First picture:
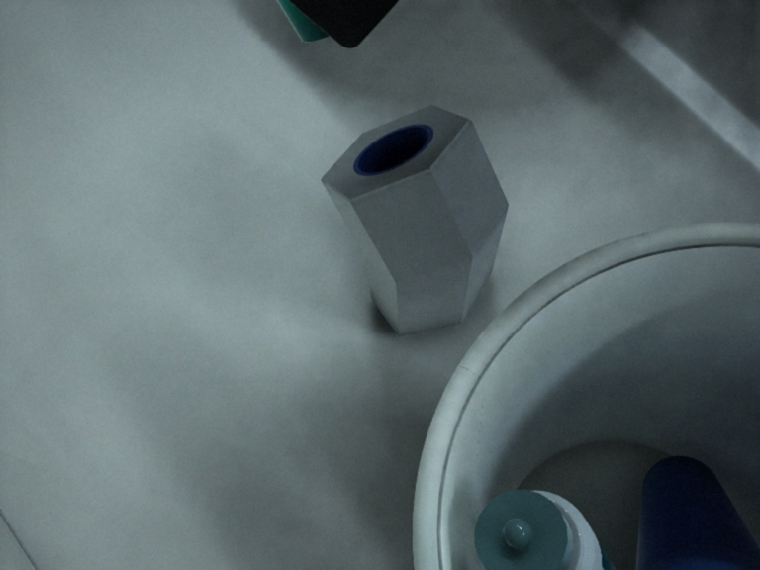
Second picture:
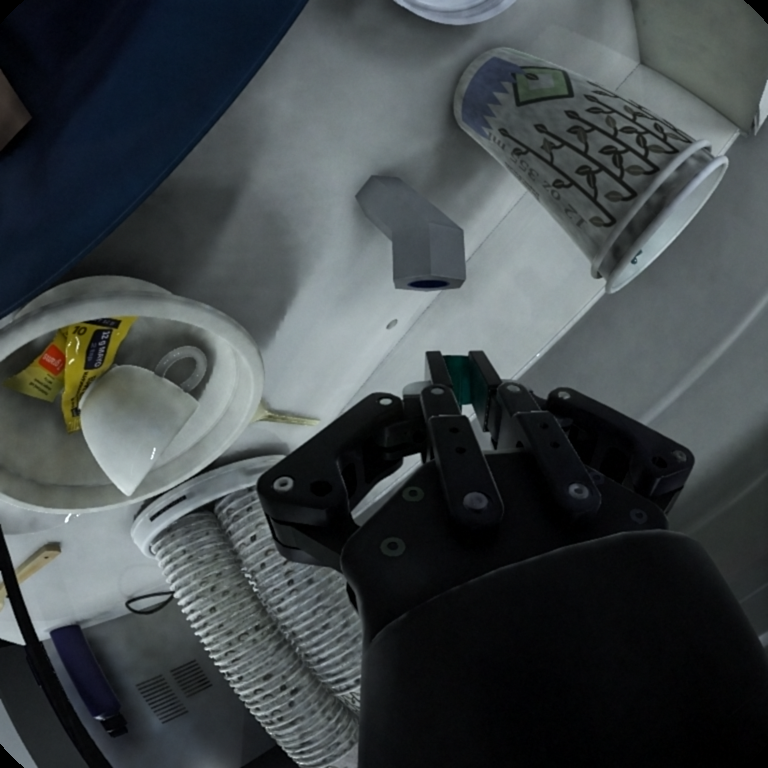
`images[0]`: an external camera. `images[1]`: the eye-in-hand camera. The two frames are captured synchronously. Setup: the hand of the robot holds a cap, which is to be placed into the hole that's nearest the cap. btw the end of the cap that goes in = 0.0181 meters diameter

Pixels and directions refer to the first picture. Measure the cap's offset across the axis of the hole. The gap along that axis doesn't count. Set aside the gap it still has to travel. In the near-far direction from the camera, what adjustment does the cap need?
Move it farther from the camera.

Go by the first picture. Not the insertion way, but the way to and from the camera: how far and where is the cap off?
12 mm too close to the camera

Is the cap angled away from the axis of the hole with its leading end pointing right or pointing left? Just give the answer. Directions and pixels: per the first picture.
left

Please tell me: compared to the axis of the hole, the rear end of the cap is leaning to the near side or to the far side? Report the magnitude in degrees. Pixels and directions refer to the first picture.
1.3 degrees to the far side

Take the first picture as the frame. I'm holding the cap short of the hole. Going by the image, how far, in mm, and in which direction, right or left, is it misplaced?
1 mm, right

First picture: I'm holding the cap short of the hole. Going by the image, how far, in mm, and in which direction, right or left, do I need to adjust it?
1 mm, left
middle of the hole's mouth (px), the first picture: [393, 149]
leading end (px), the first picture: [334, 24]
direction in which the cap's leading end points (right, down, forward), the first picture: [0.41, 0.77, 0.49]
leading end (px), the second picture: [454, 355]
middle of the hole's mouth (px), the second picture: [428, 284]
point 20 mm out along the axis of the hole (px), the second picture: [429, 324]
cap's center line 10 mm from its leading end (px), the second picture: [454, 376]
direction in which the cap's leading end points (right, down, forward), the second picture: [0.01, -1.00, -0.04]
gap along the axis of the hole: 36 mm
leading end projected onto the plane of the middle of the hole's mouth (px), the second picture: [452, 282]
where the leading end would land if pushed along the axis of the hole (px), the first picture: [406, 165]
